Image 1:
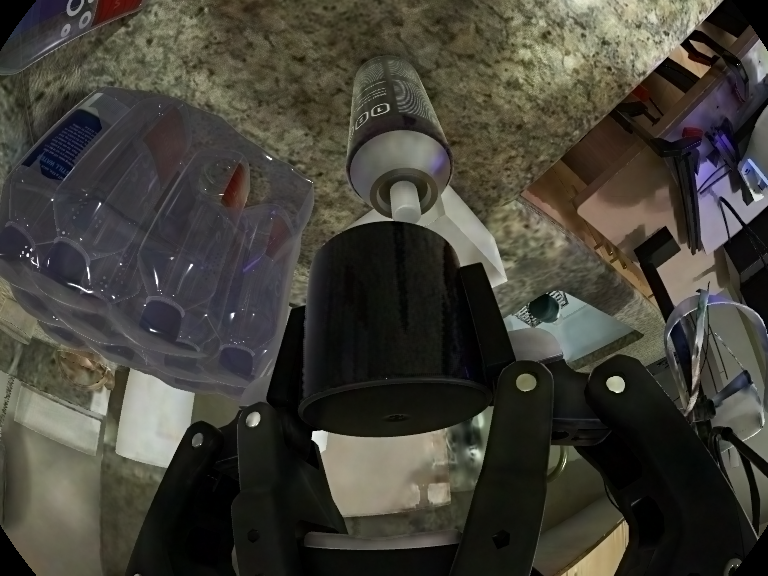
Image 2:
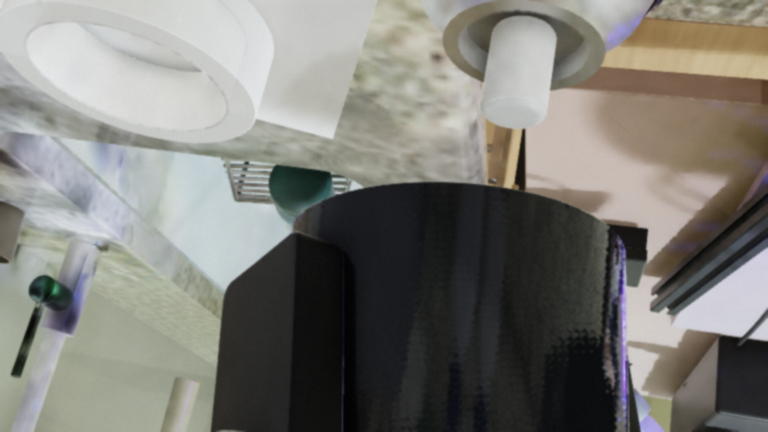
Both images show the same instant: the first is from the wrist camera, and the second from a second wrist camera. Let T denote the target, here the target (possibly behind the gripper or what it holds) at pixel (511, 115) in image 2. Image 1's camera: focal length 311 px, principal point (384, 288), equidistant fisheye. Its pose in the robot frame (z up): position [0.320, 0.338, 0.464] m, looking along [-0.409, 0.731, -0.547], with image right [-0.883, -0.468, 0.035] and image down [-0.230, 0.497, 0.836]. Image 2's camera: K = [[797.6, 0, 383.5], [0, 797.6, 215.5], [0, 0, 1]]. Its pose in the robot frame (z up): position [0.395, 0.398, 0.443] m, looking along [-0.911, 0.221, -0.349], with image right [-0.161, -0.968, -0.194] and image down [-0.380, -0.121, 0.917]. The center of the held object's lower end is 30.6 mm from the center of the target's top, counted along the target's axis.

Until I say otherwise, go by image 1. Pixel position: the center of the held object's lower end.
(385, 280)
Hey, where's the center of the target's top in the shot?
(406, 217)
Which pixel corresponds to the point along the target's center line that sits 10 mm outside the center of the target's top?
(409, 235)
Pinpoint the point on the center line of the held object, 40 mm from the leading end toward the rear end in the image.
(394, 391)
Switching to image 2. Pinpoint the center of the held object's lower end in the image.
(453, 254)
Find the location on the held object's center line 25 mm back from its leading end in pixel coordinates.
(443, 415)
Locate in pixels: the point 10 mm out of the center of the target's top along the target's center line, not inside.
(503, 165)
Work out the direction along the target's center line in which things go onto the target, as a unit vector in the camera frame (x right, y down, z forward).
[0.19, -0.92, 0.35]
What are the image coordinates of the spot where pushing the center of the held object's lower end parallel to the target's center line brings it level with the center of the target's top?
(482, 88)
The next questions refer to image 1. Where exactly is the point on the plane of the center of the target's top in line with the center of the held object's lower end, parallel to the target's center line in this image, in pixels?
(382, 218)
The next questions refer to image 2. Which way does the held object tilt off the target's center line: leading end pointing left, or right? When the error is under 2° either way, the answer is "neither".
left
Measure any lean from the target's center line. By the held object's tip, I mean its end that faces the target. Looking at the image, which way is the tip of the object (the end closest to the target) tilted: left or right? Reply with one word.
left
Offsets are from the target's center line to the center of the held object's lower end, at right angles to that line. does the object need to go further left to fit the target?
no
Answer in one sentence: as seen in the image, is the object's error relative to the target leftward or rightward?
Its error is leftward.
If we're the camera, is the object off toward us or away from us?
toward us
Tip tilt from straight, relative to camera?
3° away from the camera.
